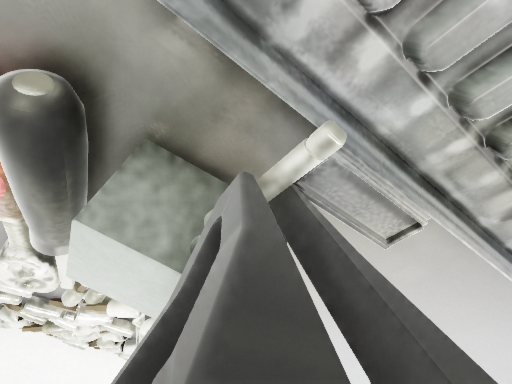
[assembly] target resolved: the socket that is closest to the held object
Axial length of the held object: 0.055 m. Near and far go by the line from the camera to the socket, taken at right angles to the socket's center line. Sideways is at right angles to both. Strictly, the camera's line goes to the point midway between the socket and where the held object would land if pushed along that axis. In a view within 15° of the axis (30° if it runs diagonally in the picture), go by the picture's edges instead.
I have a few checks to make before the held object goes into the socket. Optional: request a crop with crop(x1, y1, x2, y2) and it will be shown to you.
crop(120, 110, 330, 320)
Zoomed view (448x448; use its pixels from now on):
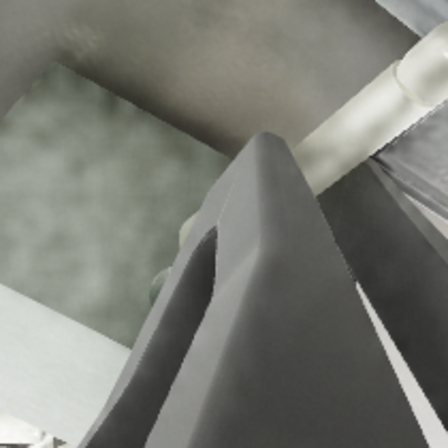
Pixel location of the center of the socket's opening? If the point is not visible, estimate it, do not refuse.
(199, 304)
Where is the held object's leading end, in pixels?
(207, 250)
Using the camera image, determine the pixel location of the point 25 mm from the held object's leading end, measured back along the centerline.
(294, 177)
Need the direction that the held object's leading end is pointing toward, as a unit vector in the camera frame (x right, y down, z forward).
[-0.54, 0.46, 0.70]
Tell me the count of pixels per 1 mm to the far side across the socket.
5.6
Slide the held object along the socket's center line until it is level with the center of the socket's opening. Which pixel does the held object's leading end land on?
(203, 255)
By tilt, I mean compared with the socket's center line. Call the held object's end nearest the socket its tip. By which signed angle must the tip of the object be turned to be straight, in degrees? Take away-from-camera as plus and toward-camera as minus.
-1.7°
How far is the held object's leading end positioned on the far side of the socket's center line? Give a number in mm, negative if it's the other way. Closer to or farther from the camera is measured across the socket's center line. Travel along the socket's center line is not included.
7.9
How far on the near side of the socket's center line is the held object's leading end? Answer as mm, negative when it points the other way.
-7.9
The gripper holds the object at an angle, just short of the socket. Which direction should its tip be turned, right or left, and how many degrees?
Right, 9.2 degrees
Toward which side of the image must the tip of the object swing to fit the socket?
Right
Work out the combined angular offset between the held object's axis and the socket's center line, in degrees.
9.4
